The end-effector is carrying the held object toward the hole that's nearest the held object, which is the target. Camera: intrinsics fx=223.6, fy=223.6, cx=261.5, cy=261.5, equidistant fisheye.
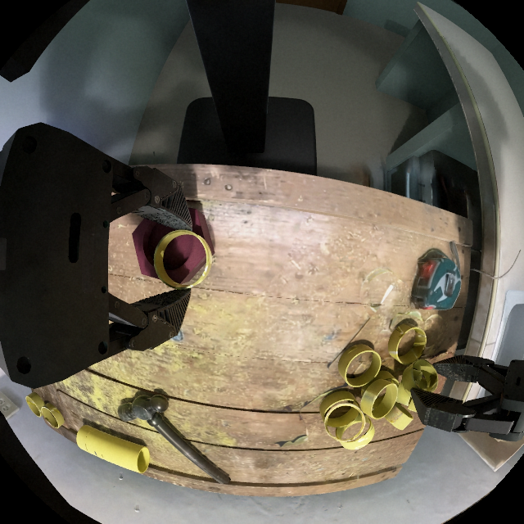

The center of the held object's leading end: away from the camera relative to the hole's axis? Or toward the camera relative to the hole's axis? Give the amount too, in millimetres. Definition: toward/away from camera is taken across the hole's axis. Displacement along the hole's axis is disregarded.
Toward, 23.5 mm
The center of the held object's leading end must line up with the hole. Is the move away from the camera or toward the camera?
Away
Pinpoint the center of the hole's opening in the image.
(166, 242)
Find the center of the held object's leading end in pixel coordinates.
(186, 259)
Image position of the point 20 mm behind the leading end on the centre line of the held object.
(180, 259)
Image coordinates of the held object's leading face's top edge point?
(188, 232)
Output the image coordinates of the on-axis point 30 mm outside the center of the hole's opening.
(153, 239)
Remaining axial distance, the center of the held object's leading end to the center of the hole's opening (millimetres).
Unclear from this far: roughly 0 to 22 mm. A closer look would settle it.
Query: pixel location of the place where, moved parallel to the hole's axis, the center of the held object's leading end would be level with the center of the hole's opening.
(187, 259)
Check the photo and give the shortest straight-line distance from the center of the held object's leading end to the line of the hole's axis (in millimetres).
27.9 mm
